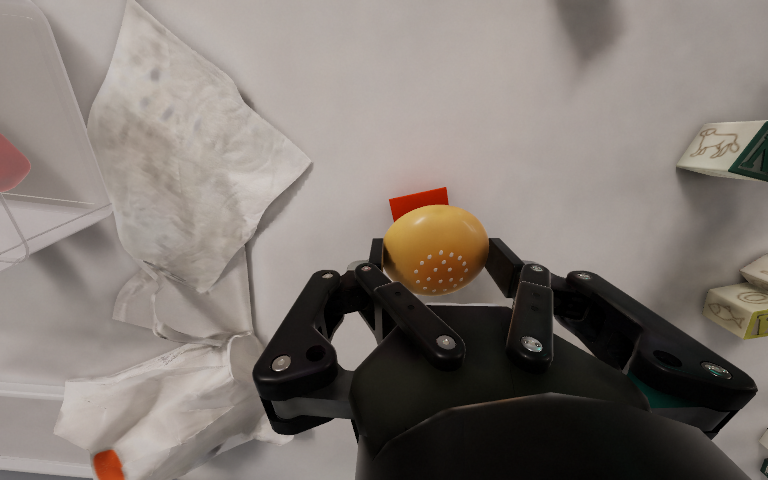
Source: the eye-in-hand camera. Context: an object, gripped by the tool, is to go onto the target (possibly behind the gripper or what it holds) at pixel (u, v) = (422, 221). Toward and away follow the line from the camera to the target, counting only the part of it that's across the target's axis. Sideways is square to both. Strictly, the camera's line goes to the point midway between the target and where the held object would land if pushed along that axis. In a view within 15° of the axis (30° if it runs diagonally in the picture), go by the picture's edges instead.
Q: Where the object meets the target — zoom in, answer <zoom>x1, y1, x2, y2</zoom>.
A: <zoom>340, 160, 510, 330</zoom>
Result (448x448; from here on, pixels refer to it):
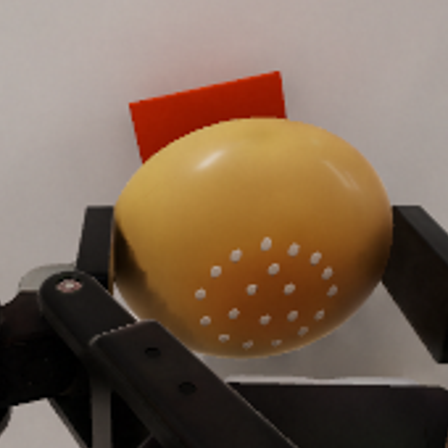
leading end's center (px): [245, 243]
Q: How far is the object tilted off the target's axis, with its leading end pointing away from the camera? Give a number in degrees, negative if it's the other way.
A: -11
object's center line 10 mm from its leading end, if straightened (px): [251, 261]
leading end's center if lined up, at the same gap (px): [219, 172]
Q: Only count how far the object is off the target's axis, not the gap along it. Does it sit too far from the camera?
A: Yes.
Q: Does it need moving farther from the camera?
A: No.
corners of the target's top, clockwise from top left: [126, 102], [282, 69], [301, 217], [158, 243]
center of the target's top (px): [216, 161]
